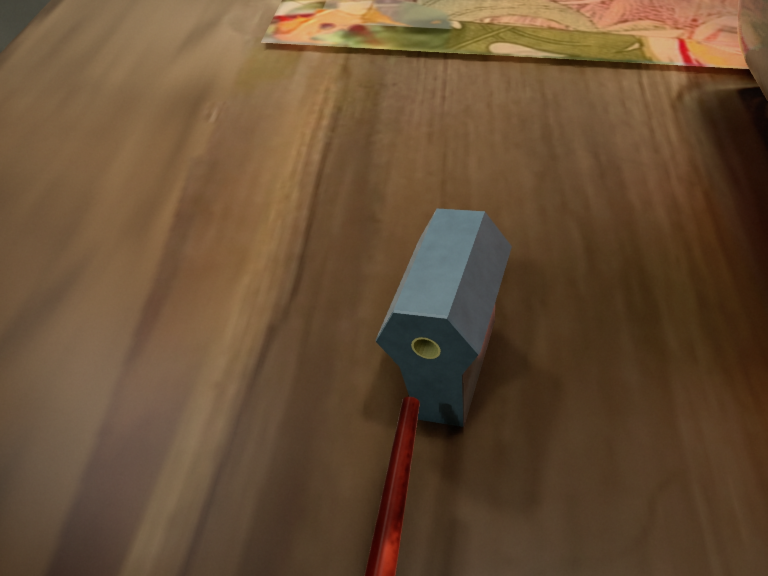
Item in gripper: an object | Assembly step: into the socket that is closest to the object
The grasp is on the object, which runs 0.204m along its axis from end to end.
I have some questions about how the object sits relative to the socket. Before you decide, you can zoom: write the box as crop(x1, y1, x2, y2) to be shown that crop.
crop(310, 290, 500, 480)
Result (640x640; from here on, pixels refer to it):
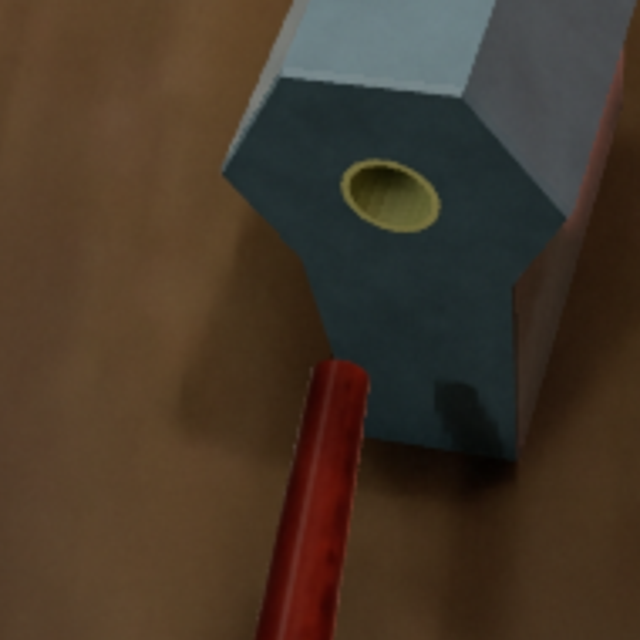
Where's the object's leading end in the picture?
(342, 364)
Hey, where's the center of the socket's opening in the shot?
(390, 196)
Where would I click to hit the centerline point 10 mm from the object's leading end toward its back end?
(313, 515)
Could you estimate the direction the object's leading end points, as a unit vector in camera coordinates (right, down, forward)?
[0.18, -0.73, 0.66]
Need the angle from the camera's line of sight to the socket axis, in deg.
51.3
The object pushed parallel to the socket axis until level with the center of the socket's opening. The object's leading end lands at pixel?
(389, 236)
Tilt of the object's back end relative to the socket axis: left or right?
Right
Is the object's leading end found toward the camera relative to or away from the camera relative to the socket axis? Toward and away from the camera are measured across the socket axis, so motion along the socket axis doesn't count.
Away
